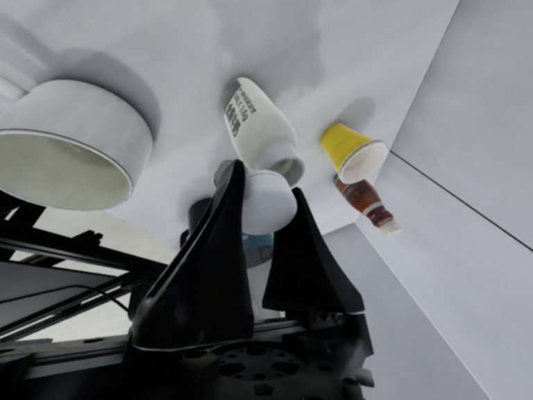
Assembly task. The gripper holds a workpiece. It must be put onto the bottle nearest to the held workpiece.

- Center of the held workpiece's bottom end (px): (260, 196)
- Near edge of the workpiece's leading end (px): (247, 173)
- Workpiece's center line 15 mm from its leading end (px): (265, 212)
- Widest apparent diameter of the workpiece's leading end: 60 px
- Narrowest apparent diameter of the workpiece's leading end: 45 px
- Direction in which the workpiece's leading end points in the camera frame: [-0.22, -0.66, 0.72]
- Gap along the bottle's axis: 14.5 mm
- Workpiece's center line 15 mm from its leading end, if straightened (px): (267, 214)
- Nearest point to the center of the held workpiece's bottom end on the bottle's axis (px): (291, 189)
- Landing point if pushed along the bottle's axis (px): (254, 181)

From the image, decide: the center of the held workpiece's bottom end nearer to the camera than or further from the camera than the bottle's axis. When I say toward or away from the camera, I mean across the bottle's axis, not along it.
Nearer

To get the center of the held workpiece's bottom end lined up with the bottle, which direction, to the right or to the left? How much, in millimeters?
Right, 20.7 mm

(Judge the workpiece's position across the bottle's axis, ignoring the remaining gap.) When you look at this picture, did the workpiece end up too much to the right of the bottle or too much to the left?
left

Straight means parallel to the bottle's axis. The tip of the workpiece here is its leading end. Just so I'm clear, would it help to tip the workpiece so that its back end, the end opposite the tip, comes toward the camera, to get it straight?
No

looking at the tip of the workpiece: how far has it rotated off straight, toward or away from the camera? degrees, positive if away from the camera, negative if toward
+10°

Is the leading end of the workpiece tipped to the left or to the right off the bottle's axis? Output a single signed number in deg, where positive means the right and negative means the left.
2
